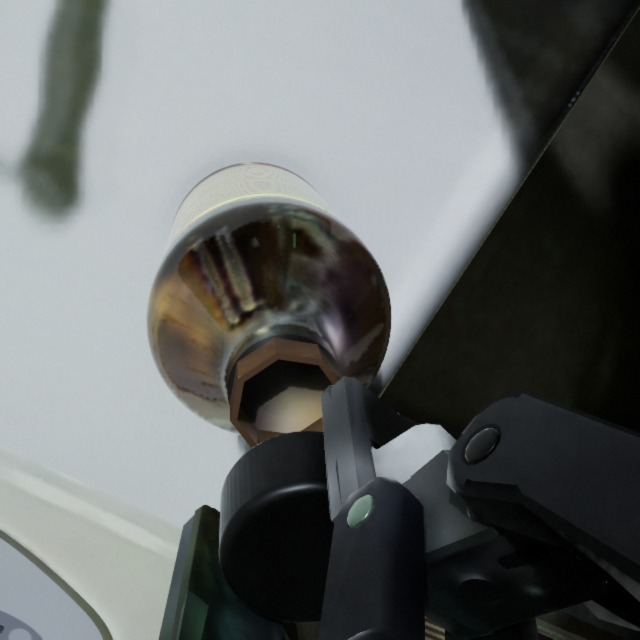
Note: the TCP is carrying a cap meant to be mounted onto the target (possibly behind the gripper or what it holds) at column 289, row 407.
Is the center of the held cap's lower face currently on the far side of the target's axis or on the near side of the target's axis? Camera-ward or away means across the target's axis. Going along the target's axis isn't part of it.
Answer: far side
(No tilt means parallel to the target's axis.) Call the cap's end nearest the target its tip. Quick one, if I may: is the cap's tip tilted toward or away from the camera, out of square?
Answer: Toward
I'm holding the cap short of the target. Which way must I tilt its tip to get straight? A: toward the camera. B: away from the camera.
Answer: B
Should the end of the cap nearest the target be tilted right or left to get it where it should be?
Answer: left
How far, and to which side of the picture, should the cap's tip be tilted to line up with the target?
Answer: 4° to the left
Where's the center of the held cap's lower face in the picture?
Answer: [305, 500]
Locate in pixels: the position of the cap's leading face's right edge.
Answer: [388, 486]
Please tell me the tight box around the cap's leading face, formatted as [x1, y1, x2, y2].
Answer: [221, 430, 388, 565]
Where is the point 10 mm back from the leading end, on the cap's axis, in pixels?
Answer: [308, 537]
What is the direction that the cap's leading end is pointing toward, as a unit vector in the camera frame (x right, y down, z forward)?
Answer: [-0.07, -0.42, 0.90]
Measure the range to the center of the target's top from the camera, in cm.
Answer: 16.1 cm
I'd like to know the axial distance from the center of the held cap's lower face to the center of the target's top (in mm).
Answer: 25
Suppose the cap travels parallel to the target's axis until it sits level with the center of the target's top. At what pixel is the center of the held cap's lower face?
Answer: [292, 440]
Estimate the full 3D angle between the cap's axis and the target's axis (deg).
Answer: 8
